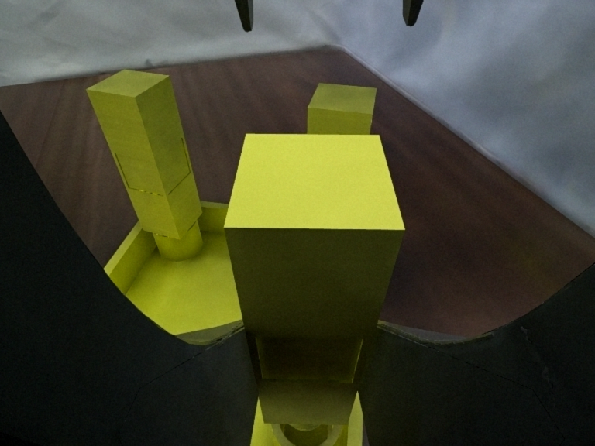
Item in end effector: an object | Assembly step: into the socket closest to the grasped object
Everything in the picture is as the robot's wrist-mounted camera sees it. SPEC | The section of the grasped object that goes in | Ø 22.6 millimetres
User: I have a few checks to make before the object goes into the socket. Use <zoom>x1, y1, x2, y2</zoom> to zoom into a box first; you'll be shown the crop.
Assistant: <zoom>210, 246, 410, 446</zoom>
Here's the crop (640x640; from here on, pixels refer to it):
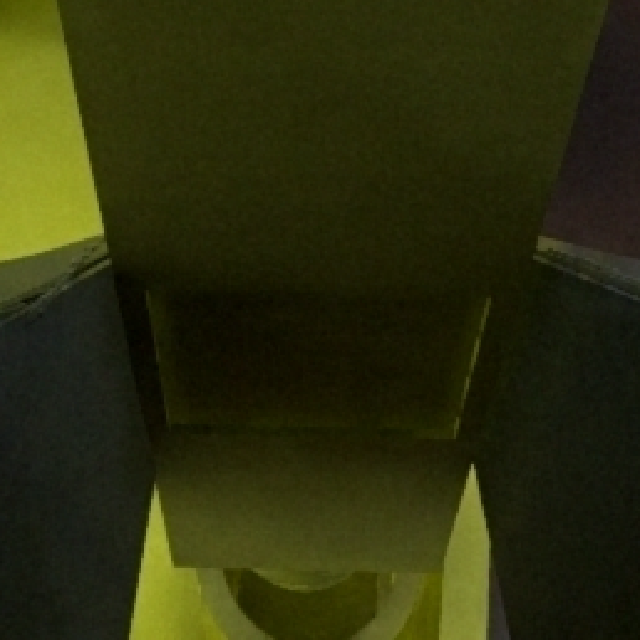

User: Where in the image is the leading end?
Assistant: (305, 509)

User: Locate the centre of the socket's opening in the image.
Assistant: (309, 545)

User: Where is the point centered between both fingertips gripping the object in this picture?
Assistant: (310, 207)

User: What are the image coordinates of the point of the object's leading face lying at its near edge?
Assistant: (301, 594)

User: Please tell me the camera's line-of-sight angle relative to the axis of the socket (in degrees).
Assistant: 19°

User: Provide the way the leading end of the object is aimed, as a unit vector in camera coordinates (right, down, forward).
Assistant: [0.00, 0.72, 0.70]

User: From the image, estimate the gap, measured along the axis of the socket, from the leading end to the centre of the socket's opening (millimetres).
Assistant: 8.6 mm

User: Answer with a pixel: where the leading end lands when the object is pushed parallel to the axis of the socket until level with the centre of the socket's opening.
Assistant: (304, 533)

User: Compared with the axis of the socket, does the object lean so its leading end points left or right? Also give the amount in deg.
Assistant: 0°

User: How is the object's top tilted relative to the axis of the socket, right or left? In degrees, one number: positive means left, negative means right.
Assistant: 0

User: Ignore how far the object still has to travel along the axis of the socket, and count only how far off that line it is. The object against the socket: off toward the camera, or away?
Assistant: away

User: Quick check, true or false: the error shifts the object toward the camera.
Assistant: False

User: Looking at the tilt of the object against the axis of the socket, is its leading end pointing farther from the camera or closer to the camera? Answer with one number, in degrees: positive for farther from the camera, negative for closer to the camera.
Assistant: 1
